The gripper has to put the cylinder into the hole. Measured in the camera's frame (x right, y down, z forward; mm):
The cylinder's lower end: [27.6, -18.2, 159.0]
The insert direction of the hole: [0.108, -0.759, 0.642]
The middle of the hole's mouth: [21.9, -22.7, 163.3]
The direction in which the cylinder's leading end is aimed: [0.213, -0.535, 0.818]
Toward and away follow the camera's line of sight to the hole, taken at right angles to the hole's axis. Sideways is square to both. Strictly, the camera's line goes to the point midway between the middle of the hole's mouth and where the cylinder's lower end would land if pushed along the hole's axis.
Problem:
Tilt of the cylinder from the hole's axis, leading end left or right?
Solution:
Right
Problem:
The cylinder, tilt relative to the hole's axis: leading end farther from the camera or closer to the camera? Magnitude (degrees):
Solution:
17° farther
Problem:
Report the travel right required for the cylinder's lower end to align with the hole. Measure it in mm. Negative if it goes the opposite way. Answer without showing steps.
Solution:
-6.3
